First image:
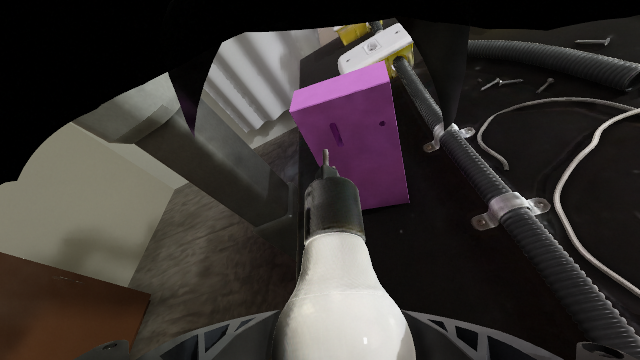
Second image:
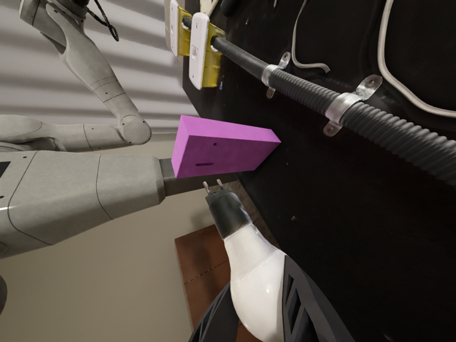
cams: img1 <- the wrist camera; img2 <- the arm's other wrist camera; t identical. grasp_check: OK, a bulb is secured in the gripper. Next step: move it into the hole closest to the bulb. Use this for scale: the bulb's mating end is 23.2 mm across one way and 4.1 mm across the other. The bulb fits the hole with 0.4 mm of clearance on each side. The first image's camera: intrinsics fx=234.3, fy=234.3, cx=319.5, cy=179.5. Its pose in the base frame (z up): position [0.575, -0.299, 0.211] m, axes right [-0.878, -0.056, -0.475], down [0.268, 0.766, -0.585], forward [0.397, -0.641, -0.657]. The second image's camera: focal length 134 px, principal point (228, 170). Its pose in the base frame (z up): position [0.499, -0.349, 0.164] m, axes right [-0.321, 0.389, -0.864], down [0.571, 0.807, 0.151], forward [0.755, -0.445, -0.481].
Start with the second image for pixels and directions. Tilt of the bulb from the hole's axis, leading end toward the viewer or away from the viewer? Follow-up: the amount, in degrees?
1° away

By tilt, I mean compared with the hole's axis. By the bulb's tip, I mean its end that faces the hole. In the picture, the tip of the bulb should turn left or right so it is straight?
right

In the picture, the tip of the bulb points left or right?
left

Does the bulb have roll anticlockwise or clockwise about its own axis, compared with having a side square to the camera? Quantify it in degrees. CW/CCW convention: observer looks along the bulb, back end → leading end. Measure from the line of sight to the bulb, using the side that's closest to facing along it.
35° clockwise

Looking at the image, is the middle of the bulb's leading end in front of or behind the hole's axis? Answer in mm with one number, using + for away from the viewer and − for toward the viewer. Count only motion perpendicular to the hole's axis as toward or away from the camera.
7.2

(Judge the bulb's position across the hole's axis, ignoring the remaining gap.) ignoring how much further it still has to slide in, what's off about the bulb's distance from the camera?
it's too far

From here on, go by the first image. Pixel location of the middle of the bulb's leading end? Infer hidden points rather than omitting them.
(329, 159)

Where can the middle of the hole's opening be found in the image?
(336, 135)

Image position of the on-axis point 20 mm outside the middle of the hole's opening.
(336, 154)

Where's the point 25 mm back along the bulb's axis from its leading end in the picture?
(331, 187)

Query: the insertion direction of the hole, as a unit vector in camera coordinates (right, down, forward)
[0.06, -0.77, 0.64]

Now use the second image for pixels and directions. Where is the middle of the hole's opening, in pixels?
(205, 164)

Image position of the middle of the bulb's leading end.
(211, 180)

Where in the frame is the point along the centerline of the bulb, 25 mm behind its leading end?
(220, 199)

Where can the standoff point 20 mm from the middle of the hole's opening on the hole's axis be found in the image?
(210, 178)

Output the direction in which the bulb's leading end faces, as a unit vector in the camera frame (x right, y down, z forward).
[-0.47, -0.76, 0.45]

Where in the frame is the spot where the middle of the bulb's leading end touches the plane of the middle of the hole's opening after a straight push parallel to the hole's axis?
(205, 167)

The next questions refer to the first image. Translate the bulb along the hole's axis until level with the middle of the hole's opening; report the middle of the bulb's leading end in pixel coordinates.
(330, 140)

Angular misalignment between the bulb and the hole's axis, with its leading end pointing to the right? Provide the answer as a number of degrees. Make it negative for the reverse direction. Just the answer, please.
-5

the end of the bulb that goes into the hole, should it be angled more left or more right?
right
